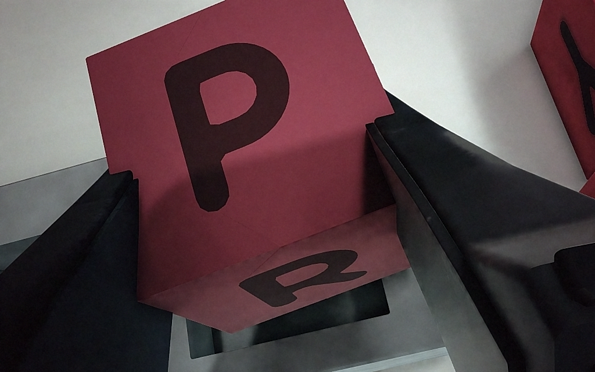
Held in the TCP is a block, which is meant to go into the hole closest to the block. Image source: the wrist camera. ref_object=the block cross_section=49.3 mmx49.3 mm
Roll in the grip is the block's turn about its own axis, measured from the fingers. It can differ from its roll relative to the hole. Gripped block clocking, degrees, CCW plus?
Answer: +8°
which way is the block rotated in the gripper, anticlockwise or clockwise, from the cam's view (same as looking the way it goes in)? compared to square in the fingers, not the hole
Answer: anticlockwise
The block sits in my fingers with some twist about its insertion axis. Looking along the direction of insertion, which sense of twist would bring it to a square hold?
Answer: Clockwise
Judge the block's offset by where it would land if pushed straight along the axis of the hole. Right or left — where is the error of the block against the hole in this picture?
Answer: Right
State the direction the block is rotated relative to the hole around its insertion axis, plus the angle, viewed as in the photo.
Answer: counterclockwise, 7°
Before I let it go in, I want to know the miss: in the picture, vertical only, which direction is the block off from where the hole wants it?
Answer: Up
